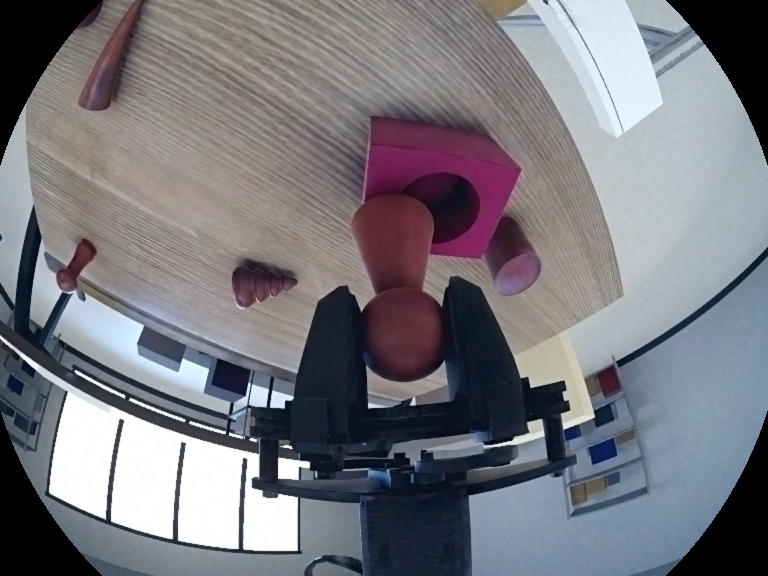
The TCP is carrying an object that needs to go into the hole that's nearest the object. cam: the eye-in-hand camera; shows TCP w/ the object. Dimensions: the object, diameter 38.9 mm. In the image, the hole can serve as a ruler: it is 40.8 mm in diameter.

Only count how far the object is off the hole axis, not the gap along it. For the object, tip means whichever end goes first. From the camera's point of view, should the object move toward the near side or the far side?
Toward the near side.
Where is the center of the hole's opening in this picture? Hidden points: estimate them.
(438, 211)
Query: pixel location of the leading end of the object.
(392, 227)
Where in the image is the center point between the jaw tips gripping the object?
(400, 298)
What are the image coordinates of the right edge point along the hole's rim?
(480, 204)
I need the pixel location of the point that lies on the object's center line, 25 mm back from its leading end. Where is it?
(396, 266)
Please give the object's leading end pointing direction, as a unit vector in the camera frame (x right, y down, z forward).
[-0.04, -0.78, 0.63]
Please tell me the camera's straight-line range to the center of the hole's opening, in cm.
13.2 cm
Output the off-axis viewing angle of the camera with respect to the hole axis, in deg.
36
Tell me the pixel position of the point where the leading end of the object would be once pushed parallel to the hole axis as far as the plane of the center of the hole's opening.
(392, 224)
